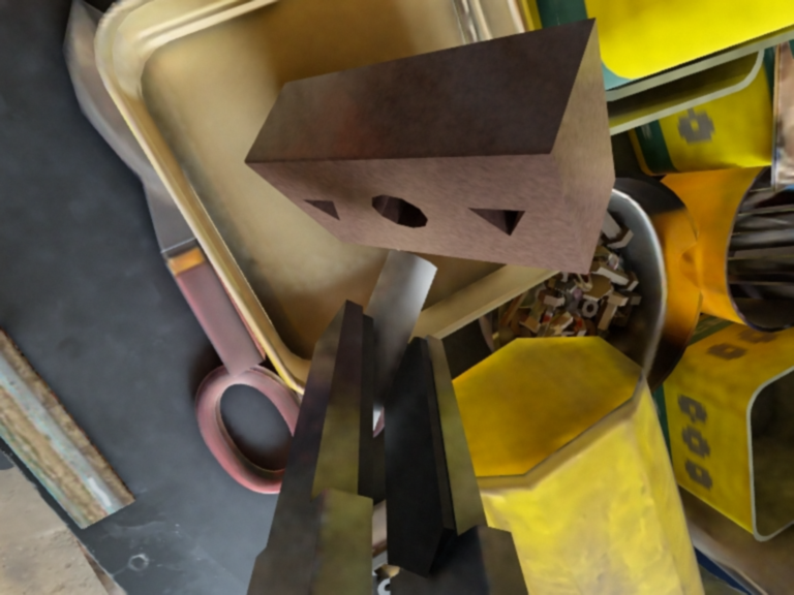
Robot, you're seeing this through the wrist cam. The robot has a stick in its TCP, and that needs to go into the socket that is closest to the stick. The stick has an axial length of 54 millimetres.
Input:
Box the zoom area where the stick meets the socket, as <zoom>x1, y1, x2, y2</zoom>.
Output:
<zoom>330, 140, 620, 430</zoom>
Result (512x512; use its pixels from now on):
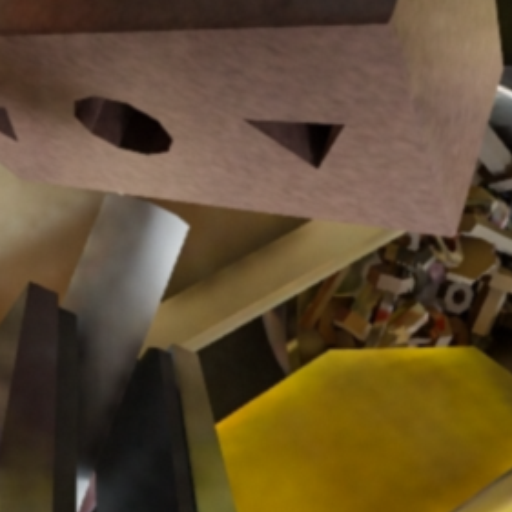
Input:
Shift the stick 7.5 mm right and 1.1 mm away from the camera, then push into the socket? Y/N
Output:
No. That move goes the wrong way. Swing the stick's tail end 5° toward the camera, pivoting on its leading end. Move the stick 7.5 mm left and 1.1 mm away from the camera. Then slide it straight in.
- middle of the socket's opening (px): [122, 127]
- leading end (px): [146, 213]
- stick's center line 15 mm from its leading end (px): [105, 316]
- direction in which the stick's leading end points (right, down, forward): [0.37, -0.92, 0.13]
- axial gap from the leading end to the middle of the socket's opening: 10.6 mm
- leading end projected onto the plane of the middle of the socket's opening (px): [173, 144]
